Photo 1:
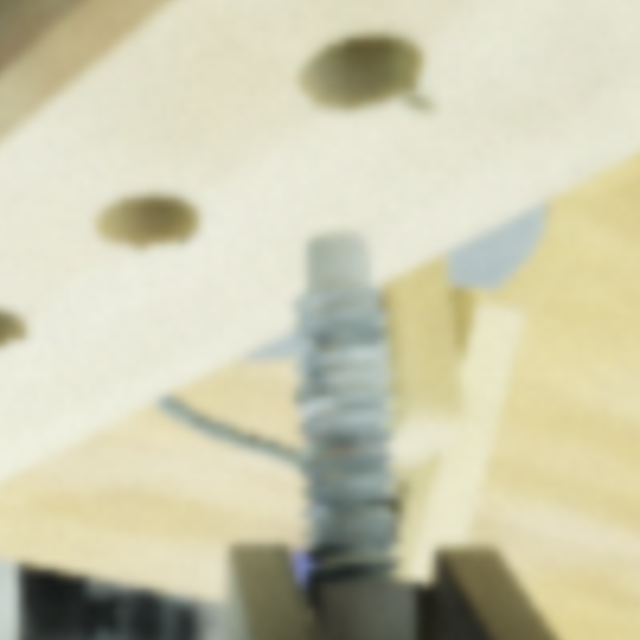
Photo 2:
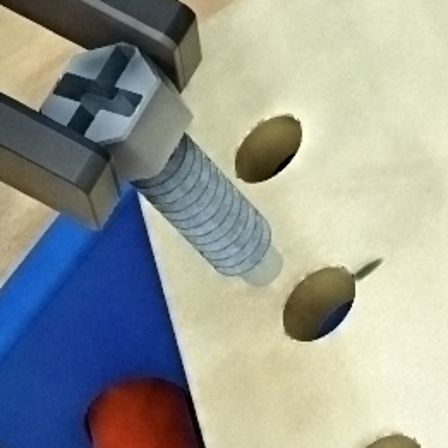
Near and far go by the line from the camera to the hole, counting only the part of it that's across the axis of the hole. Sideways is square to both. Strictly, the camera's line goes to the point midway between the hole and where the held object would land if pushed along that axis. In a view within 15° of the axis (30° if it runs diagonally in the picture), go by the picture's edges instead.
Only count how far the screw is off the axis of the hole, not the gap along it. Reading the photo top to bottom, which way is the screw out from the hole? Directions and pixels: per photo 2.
Toward the bottom
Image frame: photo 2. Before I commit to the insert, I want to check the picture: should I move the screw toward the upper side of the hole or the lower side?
Move it toward the upper side in the picture.
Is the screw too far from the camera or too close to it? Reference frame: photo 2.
Too close to the camera, by 6.2 mm.
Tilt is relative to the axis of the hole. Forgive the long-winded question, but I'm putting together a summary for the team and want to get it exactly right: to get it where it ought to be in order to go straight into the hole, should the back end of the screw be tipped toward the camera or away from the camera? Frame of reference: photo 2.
Away
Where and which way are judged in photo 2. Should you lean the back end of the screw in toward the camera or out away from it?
away
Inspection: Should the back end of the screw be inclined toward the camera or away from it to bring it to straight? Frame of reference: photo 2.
The back end should be inclined 9° away from the camera.
